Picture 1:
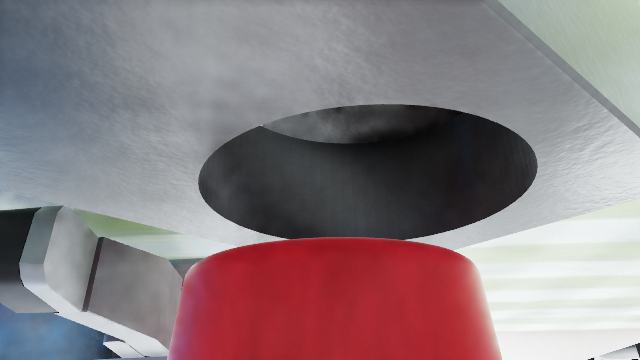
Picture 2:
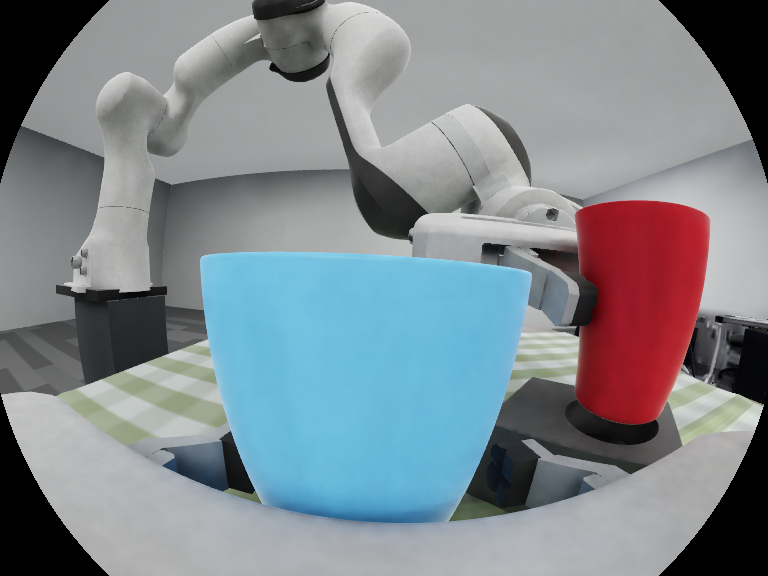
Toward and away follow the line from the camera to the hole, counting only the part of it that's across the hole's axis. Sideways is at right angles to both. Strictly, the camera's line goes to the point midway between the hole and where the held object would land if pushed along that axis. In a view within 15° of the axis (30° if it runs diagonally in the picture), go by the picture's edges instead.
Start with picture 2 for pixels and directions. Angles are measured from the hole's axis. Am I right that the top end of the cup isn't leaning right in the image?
No
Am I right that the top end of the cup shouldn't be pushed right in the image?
Yes
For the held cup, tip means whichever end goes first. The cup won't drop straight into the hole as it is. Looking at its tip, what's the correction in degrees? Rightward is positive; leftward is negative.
+2.2°
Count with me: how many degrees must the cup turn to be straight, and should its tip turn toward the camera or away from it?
2.2 degrees, toward the camera.
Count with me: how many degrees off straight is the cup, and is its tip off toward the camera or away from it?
2.2 degrees, away from the camera.
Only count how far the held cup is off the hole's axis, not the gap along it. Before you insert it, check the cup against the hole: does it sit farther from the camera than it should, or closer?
Closer
